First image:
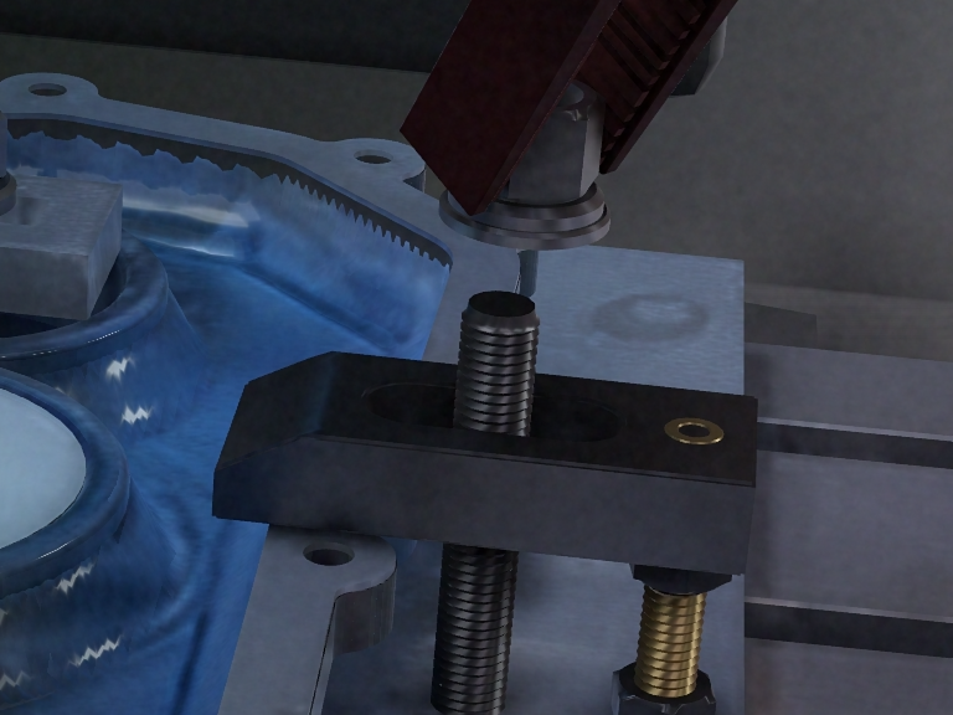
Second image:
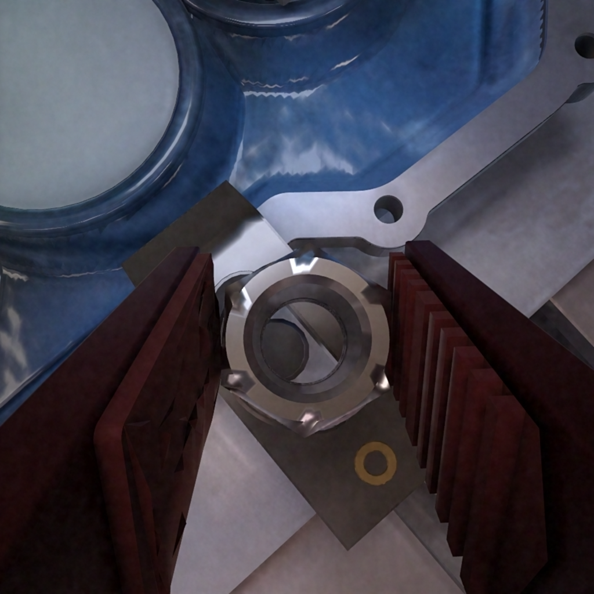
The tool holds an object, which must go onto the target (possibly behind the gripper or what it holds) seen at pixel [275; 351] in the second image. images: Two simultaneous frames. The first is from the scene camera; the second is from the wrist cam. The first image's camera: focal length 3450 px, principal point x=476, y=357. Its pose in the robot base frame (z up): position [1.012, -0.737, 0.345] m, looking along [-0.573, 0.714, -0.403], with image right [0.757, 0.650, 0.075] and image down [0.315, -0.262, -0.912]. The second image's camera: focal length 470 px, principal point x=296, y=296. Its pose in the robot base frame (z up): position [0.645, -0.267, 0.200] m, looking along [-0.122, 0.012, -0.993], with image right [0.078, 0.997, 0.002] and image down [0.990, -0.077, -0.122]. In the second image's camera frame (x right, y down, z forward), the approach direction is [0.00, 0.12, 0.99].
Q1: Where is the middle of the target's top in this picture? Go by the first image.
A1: x=501, y=303

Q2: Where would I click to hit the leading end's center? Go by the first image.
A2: x=524, y=217

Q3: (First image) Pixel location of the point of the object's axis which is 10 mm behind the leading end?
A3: x=529, y=167

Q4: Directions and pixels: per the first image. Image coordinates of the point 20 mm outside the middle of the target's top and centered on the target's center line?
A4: x=510, y=204

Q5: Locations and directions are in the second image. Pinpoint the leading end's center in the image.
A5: x=302, y=342

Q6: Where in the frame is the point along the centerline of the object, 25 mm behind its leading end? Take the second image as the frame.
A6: x=307, y=337

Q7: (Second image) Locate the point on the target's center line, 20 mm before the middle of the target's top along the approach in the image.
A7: x=271, y=350

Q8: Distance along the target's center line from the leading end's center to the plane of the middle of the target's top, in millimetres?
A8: 15 mm

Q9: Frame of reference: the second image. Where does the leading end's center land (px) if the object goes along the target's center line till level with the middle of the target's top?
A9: x=301, y=343

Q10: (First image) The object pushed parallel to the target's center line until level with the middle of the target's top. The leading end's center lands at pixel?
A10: x=517, y=294

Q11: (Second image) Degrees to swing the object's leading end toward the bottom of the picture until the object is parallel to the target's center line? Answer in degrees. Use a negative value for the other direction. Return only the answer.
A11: 0

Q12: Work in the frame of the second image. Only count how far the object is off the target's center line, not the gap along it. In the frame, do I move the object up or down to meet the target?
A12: down

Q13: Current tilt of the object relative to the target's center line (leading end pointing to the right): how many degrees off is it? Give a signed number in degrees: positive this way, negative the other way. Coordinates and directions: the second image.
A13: -1

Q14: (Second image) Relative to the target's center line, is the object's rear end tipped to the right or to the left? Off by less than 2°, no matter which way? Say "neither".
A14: neither
